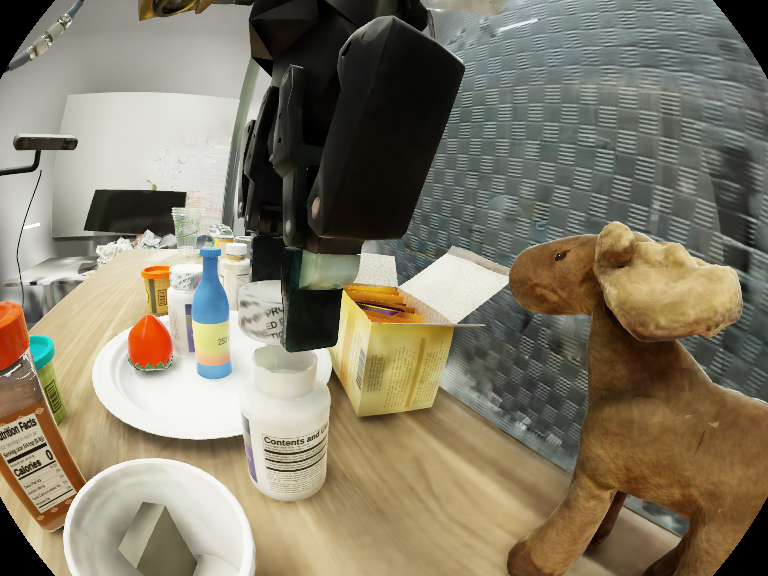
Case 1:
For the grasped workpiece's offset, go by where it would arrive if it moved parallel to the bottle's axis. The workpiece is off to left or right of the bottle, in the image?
Left
